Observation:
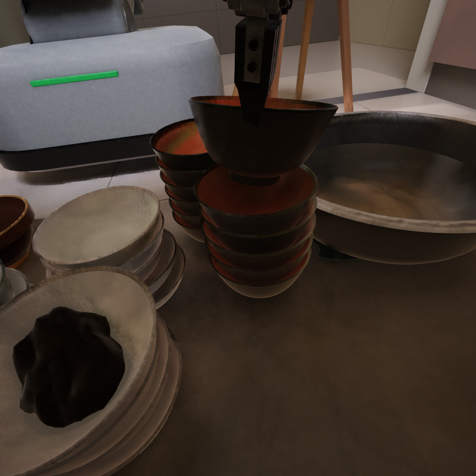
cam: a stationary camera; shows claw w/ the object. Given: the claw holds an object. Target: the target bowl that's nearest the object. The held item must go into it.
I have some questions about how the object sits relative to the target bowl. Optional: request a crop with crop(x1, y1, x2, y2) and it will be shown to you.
crop(130, 60, 380, 310)
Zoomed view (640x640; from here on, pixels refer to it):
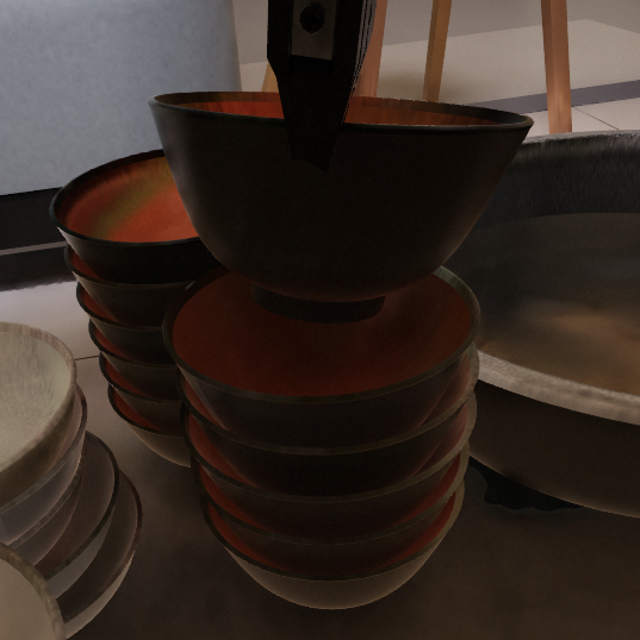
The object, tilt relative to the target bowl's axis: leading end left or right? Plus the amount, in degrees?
8° left
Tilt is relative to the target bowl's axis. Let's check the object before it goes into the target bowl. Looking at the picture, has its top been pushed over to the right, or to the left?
Right
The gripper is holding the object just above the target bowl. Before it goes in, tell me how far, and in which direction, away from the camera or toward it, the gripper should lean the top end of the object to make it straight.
8 degrees, toward the camera
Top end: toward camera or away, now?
away
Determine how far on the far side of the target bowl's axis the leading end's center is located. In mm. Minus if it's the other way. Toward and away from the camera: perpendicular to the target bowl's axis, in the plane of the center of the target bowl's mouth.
-5.6
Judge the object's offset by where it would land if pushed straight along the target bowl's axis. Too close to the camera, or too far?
Too close.
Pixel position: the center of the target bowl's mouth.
[318, 309]
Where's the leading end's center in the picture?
[317, 298]
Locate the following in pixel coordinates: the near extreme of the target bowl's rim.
[323, 397]
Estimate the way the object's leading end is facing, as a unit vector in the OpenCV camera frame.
[-0.06, 0.84, 0.54]
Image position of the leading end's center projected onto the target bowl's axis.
[317, 291]
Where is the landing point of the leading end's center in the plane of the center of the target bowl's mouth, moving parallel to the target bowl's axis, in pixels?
[318, 316]
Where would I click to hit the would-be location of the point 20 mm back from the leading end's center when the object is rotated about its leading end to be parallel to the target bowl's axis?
[314, 248]
